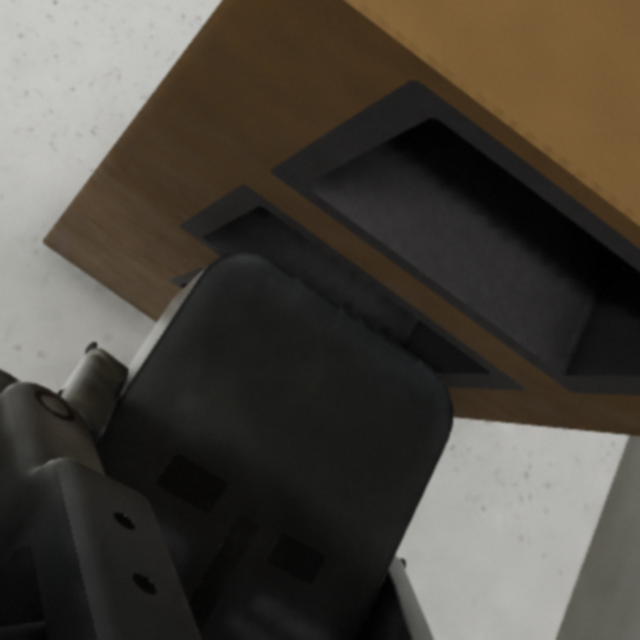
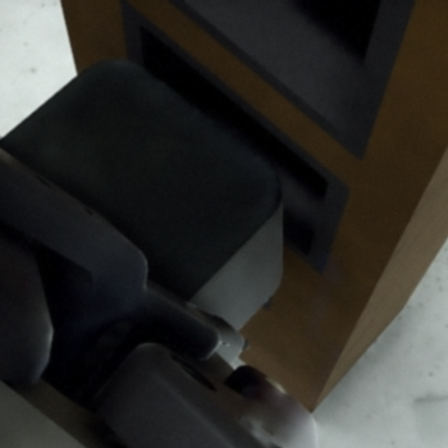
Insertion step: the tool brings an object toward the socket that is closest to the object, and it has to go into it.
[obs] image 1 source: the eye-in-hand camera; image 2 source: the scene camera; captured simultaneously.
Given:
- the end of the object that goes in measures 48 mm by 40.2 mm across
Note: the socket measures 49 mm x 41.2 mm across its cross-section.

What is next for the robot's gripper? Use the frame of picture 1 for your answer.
Roll the object 5° clockwise, as seen from its rear end. Then push it straight in.
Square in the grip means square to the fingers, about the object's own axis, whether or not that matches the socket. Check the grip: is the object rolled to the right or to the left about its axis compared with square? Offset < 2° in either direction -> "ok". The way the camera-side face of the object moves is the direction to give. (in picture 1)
ok
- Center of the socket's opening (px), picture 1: (334, 299)
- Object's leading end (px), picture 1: (320, 323)
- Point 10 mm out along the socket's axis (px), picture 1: (306, 347)
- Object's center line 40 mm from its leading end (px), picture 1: (197, 540)
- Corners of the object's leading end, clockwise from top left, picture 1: (210, 276), (253, 241), (455, 380), (374, 388)
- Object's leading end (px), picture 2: (214, 164)
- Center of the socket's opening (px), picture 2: (231, 149)
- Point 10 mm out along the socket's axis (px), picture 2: (198, 180)
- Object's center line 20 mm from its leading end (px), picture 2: (147, 227)
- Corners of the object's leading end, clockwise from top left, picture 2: (131, 52), (287, 174), (285, 260), (154, 156)
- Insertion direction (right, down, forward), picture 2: [0.62, -0.70, 0.35]
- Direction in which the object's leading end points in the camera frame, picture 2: [0.62, -0.70, 0.36]
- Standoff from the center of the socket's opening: 5 mm
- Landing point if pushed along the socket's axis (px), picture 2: (230, 148)
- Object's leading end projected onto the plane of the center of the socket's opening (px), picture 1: (334, 298)
